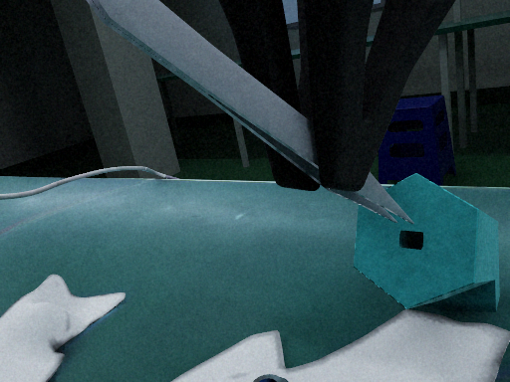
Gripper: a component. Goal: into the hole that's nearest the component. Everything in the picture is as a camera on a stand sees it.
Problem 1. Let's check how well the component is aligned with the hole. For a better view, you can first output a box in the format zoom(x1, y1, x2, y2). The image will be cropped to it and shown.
zoom(350, 180, 450, 280)
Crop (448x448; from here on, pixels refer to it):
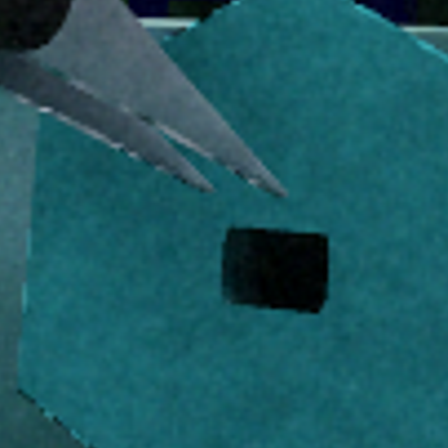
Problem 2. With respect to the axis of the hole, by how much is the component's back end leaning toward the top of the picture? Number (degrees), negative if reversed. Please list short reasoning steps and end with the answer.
Leading end at (244, 191)
30 mm back along its center line: (80, 64)
If it were straight, that would be at (91, 149)
The difference has a component of 81.4 px toward the top of the picture
At about 17.01 px/mm, that's 81.4 / 17.01 = 4.8 mm
Its back end leans asin(4.8 / 30) = 9° that way, so its leading end points toward the bottom of the picture
Answer: 9
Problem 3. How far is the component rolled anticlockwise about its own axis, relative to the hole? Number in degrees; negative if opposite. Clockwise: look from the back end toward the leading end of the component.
0
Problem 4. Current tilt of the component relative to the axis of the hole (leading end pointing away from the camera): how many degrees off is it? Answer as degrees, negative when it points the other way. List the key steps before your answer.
Leading end at (244, 191)
30 mm back along its center line: (80, 64)
If it were straight, that would be at (91, 149)
The difference has a component of 31.5 px further from the camera
At about 16.19 px/mm, that's 31.5 / 16.19 = 1.9 mm
Its back end leans asin(1.9 / 30) = 4° that way, so its leading end points nearer to the camera
Answer: -4
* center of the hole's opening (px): (274, 269)
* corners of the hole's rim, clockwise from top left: (224, 225), (330, 234), (325, 314), (219, 303)
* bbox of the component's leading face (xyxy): [201, 183, 288, 199]
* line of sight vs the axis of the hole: 16 deg
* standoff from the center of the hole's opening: 12.5 mm
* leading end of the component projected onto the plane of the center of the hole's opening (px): (293, 205)
